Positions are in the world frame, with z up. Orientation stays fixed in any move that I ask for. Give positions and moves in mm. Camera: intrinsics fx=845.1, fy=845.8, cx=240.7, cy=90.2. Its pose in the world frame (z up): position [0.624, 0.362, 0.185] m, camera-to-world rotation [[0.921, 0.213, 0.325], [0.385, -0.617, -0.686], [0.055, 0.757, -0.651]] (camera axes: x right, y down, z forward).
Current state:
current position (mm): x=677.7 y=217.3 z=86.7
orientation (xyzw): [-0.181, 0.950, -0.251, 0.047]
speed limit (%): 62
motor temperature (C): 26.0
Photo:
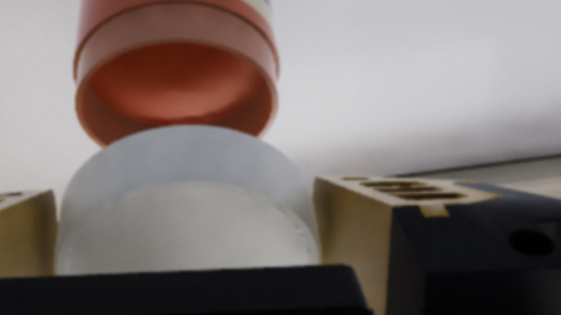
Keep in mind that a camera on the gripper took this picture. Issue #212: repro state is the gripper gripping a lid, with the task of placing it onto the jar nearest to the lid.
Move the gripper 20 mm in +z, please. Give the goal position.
x=677.7 y=217.3 z=106.7
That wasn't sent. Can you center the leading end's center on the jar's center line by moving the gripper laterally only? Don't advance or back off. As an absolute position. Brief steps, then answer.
Now at x=677.7 y=217.3 z=86.7
Move by x=-2.1 y=-0.3 z=0.0
x: 677.7 - 2.1 = 675.6
y: 217.3 - 0.3 = 217.0
z: 86.7 + 0.0 = 86.7
So: x=675.6 y=217.0 z=86.7
